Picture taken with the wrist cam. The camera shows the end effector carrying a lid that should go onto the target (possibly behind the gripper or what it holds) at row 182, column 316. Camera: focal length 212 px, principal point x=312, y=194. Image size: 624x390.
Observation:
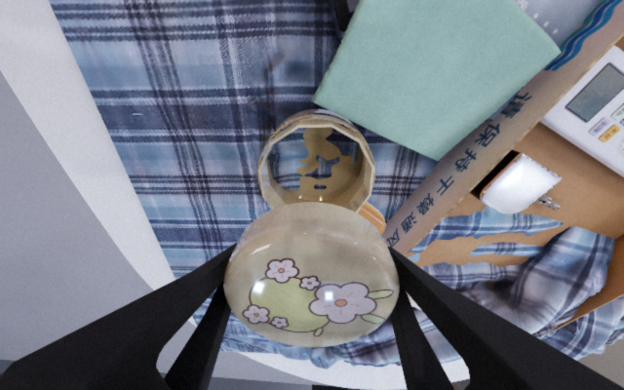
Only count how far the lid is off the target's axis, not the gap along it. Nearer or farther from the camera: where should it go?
nearer
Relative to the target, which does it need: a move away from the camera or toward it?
toward
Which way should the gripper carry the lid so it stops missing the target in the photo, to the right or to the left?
It should carry it to the right.
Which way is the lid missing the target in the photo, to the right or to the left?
It's missing it to the left.
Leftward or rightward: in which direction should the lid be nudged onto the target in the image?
Rightward
